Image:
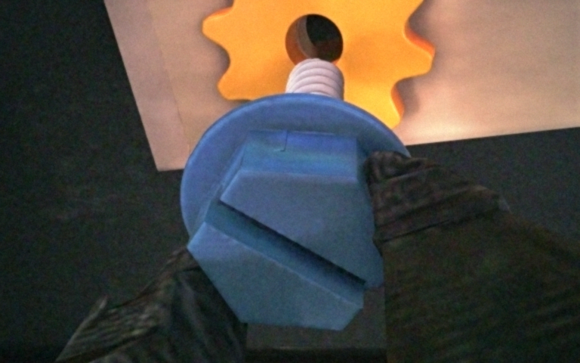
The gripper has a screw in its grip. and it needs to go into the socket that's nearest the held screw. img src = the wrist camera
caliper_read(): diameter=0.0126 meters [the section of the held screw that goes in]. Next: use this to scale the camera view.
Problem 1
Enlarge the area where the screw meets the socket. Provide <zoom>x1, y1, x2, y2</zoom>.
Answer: <zoom>170, 0, 410, 240</zoom>
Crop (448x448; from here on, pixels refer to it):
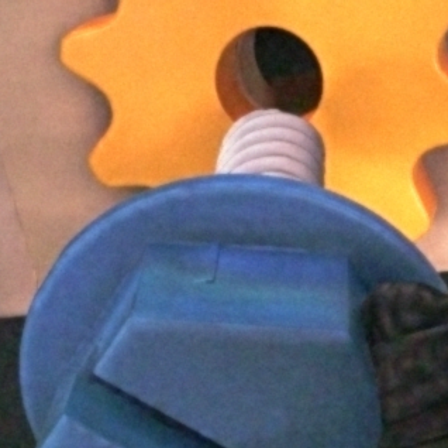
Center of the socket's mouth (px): (268, 82)
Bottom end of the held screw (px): (267, 157)
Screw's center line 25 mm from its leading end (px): (254, 258)
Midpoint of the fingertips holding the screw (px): (238, 401)
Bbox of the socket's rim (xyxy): [215, 26, 322, 136]
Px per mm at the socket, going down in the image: 8.2
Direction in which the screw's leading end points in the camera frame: [0.08, -0.50, 0.86]
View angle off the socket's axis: 18 deg
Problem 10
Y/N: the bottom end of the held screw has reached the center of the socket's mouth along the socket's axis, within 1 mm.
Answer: No
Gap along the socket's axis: 17.4 mm
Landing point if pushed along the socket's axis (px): (298, 115)
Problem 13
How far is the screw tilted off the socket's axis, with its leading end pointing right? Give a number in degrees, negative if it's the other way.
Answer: -10
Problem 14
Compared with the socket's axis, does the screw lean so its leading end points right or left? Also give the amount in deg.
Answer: 10 deg left
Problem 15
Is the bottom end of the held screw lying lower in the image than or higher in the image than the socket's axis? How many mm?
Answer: 3.8 mm lower
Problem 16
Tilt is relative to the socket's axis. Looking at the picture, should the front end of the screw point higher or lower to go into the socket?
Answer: lower
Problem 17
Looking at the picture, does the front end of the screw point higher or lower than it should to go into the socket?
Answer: higher
